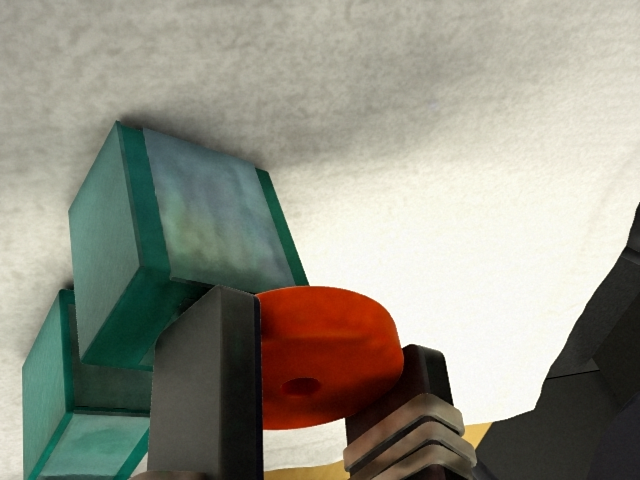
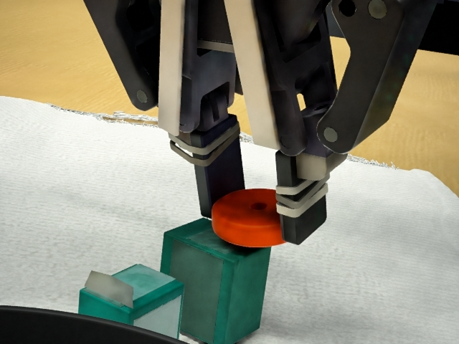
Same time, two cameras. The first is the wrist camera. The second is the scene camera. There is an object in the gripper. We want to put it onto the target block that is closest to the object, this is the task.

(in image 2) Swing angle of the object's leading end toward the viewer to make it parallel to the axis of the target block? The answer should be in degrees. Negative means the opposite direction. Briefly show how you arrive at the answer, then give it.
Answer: If it were straight, the object would be seen about 68° from end-on
It's seen about 63° from end-on
Its back end leans 68 - 63 = 5° toward the viewer, so its leading end points away from the viewer
Answer: +5

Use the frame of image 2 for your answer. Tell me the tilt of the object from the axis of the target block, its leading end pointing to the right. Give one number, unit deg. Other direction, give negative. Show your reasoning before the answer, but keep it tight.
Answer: Leading end at (258, 227)
10 mm back along its center line: (258, 204)
If it were straight, that would be at (261, 203)
The difference has a component of 3.5 px to the left
At about 2.58 px/mm, that's 3.5 / 2.58 = 1.4 mm
Its back end leans asin(1.4 / 10) = 8° that way, so its leading end points to the right
Answer: +8
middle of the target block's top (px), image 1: (203, 336)
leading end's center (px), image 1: (293, 340)
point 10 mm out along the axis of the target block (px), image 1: (213, 383)
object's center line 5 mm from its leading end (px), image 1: (297, 365)
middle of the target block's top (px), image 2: (218, 235)
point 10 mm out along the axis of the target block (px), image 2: (221, 212)
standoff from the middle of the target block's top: 5.5 mm
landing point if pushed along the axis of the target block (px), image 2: (256, 240)
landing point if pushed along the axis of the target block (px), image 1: (285, 316)
